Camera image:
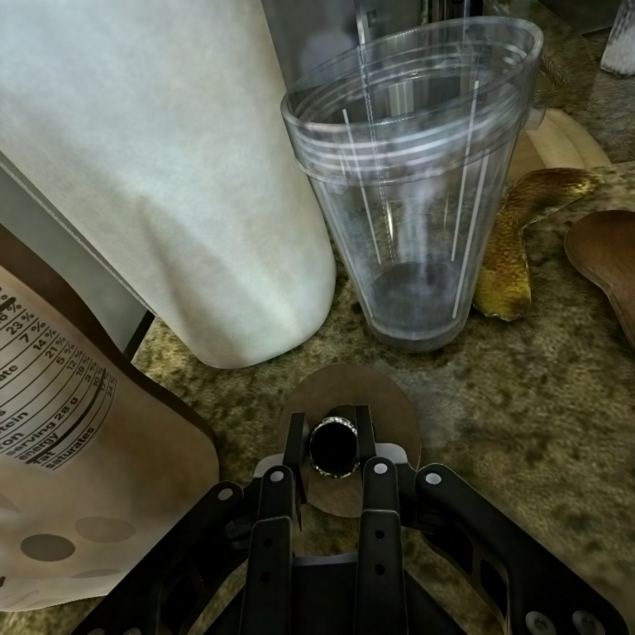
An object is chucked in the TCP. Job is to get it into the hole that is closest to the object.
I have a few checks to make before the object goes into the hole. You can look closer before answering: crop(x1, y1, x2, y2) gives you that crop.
crop(260, 380, 390, 510)
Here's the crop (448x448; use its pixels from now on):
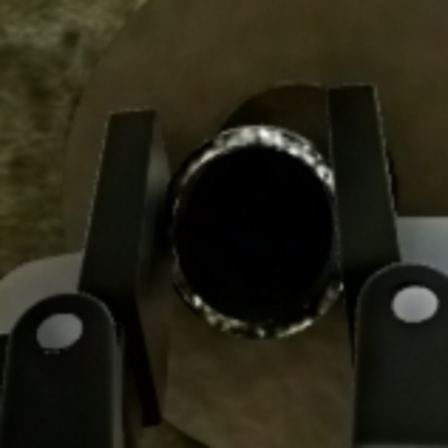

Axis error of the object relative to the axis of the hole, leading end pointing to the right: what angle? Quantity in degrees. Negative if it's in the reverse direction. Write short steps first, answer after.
Leading end at [260, 222]
10 mm back along its center line: [255, 231]
If it were straight, that would be at [245, 223]
The difference has a component of 9.8 px to the right
At about 6.81 px/mm, that's 9.8 / 6.81 = 1.4 mm
Its back end leans asin(1.4 / 10) = 8° that way, so its leading end points to the left
So: -8

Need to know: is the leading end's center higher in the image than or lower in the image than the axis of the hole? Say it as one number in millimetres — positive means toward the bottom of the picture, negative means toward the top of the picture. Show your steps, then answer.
Leading end at [260, 222], hole at [293, 186]
Gap along the axis ≈ 10.9 mm
Pushed straight in, it lands at [274, 221]
Its miss has a component of 34.8 px toward the bottom of the picture
Scale that way ≈ 6.67 px/mm
Offset = 34.8 / 6.67 = 5.2 mm
So: 5.2

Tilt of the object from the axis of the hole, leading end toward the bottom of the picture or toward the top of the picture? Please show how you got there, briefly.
Leading end at [260, 222]
10 mm back along its center line: [255, 231]
If it were straight, that would be at [245, 223]
The difference has a component of 7.6 px toward the bottom of the picture
At about 7.53 px/mm, that's 7.6 / 7.53 = 1.0 mm
Its back end leans asin(1.0 / 10) = 6° that way, so its leading end points toward the top of the picture
So: Up
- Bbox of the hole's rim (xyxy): [193, 79, 397, 300]
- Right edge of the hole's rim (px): [397, 186]
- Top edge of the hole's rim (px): [290, 79]
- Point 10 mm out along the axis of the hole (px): [281, 185]
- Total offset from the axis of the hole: 6.1 mm
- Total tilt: 10°
